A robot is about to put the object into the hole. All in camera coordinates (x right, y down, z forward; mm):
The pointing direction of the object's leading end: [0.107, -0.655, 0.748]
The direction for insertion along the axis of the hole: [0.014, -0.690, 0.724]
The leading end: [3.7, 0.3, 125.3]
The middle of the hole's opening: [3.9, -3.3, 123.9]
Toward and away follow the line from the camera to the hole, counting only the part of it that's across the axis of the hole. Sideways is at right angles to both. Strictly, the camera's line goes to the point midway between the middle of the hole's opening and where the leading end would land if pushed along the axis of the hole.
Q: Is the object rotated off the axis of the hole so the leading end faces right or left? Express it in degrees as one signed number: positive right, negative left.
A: 5

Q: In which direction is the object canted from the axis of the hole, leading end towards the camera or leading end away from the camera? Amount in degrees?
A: away, 3°

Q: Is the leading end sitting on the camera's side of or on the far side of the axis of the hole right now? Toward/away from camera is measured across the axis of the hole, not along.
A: far side
